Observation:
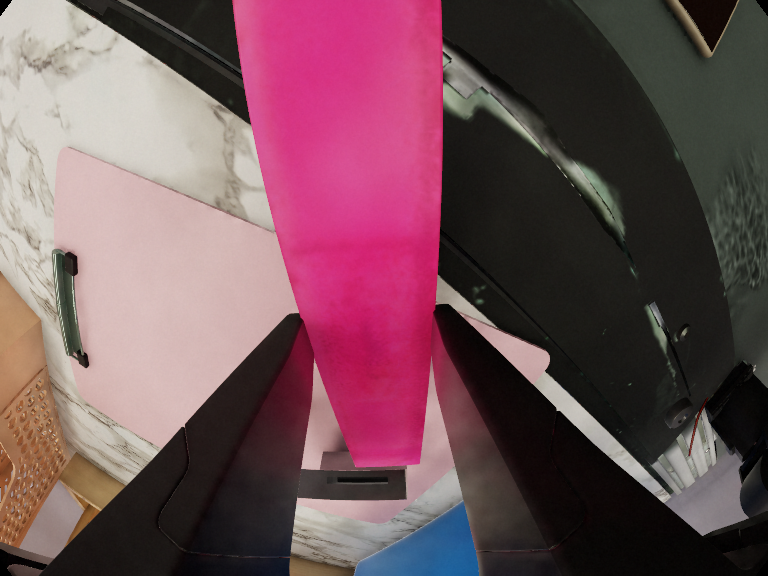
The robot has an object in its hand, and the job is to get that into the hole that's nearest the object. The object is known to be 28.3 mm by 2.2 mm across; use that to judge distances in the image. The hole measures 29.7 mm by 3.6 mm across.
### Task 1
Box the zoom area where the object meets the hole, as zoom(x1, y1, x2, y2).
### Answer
zoom(180, 226, 530, 576)
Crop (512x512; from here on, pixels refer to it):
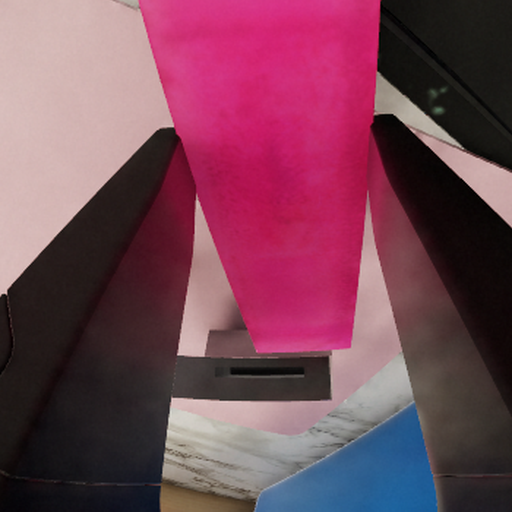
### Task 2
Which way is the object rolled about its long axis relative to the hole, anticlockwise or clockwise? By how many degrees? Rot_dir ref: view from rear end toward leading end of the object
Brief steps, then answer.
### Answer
Across its leading end, its midline runs from [257, 350] to [349, 345]
Matched to the hole, that would run from [257, 349] to [349, 346]
So it's rolled about 1° anticlockwise
Answer: 1° anticlockwise
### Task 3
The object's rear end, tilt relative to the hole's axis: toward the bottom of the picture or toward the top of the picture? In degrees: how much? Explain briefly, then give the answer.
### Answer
Leading end at [303, 348]
50 mm back along its center line: [293, 274]
If it were straight, that would be at [285, 345]
The difference has a component of 71.9 px toward the top of the picture
At about 4.65 px/mm, that's 71.9 / 4.65 = 15.5 mm
Its rear end leans asin(15.5 / 50) = 18° that way, so its leading end points toward the bottom of the picture
Answer: 18° up
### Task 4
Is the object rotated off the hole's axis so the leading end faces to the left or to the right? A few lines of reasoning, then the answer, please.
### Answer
Leading end at [303, 348]
50 mm back along its center line: [293, 274]
If it were straight, that would be at [285, 345]
The difference has a component of 6.5 px to the right
At about 4.81 px/mm, that's 6.5 / 4.81 = 1.4 mm
Its rear end leans asin(1.4 / 50) = 2° that way, so its leading end points to the left
Answer: Left
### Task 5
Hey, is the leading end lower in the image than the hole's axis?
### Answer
No
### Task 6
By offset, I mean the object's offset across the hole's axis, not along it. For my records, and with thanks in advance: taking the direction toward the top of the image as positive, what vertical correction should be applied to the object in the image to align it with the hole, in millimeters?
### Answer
-8.3 mm
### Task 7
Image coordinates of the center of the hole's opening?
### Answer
[258, 372]
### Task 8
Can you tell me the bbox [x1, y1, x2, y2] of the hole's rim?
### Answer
[214, 366, 304, 377]
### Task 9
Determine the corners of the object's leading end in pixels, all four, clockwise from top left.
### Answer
[257, 347], [349, 342], [350, 349], [257, 353]
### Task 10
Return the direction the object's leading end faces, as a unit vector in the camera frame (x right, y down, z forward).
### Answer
[0.05, 0.77, 0.64]
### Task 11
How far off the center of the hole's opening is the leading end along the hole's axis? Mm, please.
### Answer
Unclear when looking along the axis: probably 3 to 20 mm. A look from the side would help.
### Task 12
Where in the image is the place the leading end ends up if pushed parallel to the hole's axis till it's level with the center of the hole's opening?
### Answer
[306, 349]
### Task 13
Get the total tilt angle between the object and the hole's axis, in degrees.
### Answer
18
